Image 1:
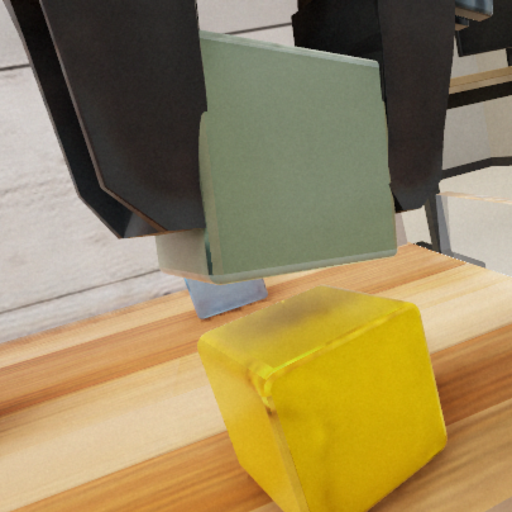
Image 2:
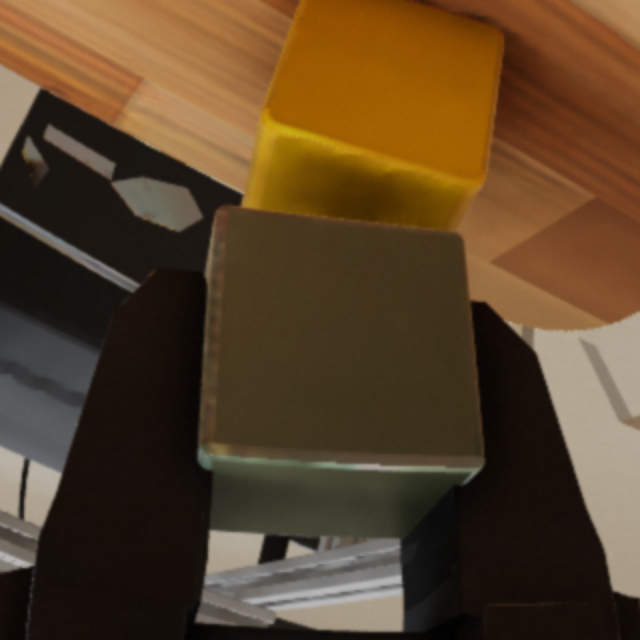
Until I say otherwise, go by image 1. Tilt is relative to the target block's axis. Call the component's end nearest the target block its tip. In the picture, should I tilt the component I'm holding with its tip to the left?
No
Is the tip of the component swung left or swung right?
It's swung left.
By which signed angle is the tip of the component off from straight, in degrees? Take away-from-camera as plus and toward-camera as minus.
-7°
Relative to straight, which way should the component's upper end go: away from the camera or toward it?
Its upper end should go toward the camera.
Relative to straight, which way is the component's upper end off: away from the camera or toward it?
Its upper end is off away from the camera.
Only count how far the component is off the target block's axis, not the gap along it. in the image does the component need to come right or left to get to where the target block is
right
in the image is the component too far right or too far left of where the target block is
too far left
